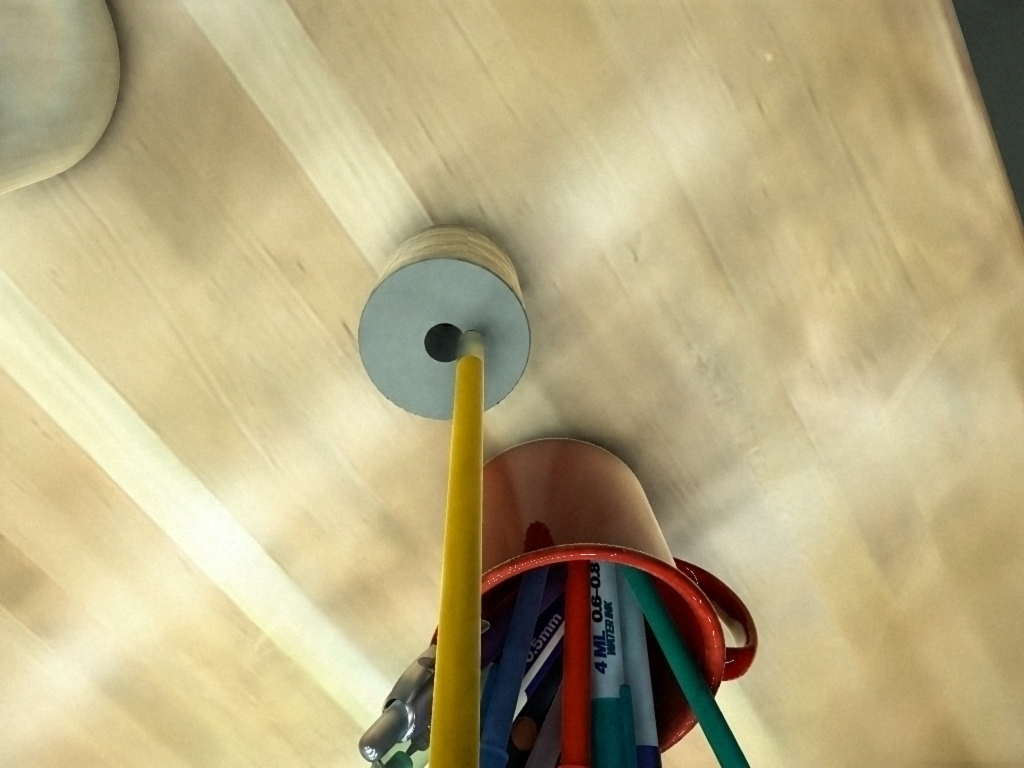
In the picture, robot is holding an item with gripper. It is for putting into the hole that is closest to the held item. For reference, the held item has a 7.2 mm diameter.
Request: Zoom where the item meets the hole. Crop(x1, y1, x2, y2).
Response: crop(390, 260, 550, 420)
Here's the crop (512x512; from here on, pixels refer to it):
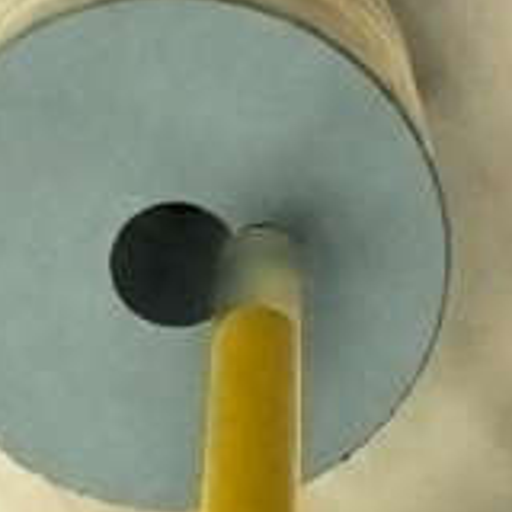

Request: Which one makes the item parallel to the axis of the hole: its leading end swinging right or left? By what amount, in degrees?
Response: left, 1 deg

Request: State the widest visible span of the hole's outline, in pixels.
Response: 133 px

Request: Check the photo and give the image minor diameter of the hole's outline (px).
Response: 124 px

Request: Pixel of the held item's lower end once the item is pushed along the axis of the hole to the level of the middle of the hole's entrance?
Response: [261, 238]

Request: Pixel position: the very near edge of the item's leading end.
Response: [262, 219]

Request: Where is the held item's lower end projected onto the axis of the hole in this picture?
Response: [174, 277]

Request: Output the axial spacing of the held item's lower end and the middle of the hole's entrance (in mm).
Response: 3.3 mm

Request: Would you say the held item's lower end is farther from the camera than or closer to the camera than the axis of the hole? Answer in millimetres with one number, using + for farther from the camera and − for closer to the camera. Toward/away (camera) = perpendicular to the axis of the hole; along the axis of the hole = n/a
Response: -2.9

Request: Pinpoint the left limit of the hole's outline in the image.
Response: [109, 262]

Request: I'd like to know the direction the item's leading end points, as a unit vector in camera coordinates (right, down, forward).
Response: [-0.03, -0.56, 0.83]

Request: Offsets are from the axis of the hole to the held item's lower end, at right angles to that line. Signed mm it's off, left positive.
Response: -7.4 mm

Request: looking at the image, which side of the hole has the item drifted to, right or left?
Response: right

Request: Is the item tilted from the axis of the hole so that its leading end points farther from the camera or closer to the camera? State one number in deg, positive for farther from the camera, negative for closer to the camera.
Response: -12

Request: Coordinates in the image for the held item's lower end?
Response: [261, 250]

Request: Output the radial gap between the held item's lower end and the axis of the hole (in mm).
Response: 8.0 mm
